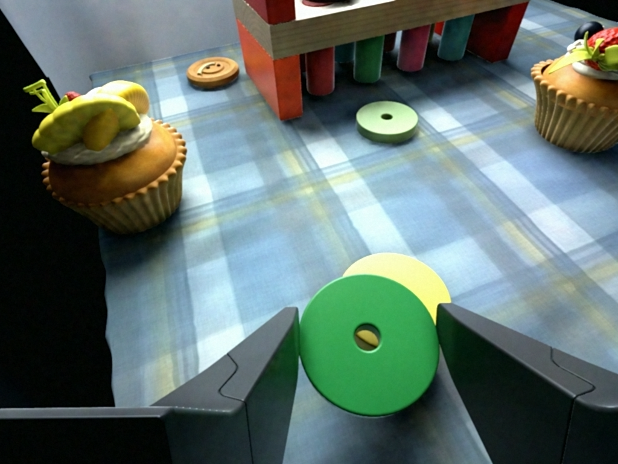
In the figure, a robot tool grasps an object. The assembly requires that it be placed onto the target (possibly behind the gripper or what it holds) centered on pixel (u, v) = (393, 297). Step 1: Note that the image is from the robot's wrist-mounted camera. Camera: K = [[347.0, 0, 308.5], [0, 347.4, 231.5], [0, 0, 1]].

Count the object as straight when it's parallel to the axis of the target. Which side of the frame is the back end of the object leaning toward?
Right
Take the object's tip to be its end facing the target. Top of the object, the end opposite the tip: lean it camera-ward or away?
Away
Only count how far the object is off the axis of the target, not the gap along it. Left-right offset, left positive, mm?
5.7 mm
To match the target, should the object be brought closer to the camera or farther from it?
Farther
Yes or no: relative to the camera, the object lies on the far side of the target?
No
